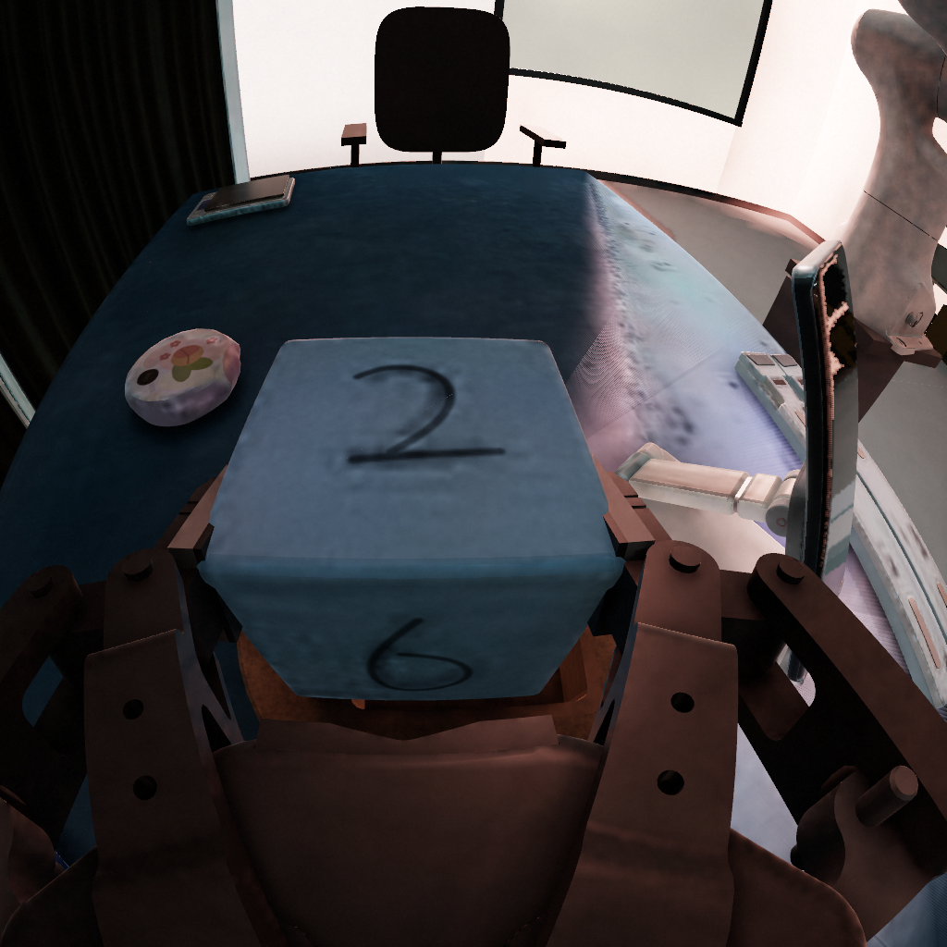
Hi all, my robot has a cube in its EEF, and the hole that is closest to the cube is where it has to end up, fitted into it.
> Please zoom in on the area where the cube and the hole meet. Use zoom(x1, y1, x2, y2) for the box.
zoom(140, 300, 670, 830)
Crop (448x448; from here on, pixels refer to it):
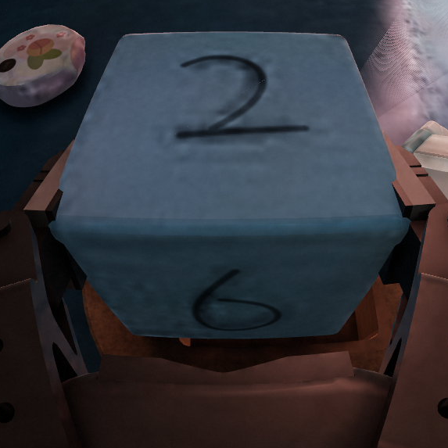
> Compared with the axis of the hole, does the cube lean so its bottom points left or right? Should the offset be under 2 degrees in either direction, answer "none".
none
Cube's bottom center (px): (232, 245)
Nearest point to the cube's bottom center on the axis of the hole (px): (276, 243)
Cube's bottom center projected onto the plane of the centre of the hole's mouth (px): (233, 253)
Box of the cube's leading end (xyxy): [129, 169, 339, 337]
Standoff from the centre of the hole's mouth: 8.1 mm
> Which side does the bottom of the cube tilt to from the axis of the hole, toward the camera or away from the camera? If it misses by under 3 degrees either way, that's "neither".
Toward
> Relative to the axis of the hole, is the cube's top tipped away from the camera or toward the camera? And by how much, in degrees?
Away, 6 degrees
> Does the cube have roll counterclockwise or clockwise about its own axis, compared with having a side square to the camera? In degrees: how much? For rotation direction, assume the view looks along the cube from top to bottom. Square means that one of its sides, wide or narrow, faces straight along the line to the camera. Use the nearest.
Clockwise, 3 degrees
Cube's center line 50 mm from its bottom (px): (227, 151)
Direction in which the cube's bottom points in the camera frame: [-0.07, 0.69, 0.72]
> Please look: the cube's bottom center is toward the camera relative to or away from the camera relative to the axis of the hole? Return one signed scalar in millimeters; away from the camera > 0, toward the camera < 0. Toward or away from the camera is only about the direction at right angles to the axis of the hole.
-1.3
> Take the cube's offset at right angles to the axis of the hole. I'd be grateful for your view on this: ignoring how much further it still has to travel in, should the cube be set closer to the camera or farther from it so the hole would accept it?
farther
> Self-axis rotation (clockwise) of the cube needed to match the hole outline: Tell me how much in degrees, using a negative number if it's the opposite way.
0
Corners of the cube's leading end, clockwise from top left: (152, 170), (313, 169), (339, 334), (129, 337)
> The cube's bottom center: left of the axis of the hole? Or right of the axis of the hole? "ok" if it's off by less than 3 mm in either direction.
Left
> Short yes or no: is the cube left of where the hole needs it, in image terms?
Yes
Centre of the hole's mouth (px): (275, 251)
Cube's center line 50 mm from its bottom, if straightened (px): (225, 166)
